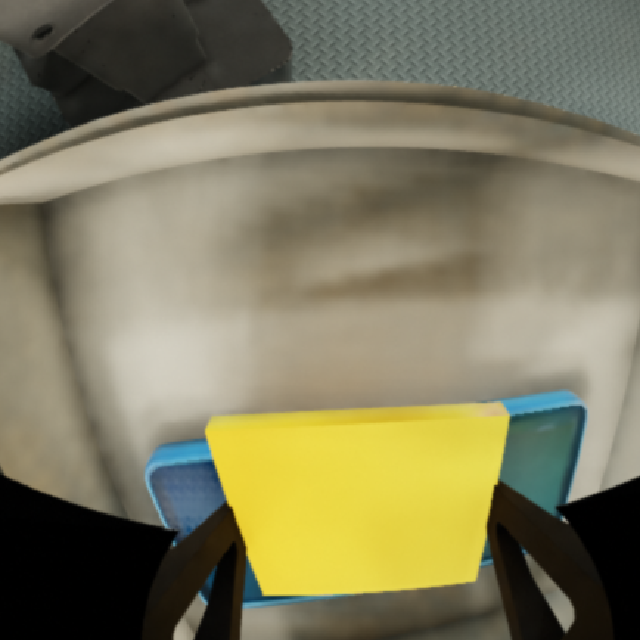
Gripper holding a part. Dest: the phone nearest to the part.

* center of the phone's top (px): (388, 524)
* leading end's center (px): (363, 509)
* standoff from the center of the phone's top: 12.5 mm
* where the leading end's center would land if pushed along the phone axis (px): (357, 486)
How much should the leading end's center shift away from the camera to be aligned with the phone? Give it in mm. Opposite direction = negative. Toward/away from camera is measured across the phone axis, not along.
22.2
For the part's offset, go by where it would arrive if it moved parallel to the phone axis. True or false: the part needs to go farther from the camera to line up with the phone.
True
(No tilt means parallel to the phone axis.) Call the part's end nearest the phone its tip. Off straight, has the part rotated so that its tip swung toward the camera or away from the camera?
Toward the camera
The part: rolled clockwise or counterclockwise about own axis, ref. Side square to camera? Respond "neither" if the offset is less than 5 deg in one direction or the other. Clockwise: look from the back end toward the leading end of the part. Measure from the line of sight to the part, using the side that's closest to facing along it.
neither
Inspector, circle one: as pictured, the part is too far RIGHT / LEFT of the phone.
Left
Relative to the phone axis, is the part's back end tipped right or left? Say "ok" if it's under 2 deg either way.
left
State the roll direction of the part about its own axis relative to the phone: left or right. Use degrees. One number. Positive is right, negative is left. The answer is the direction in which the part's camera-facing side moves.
1
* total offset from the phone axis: 23.3 mm
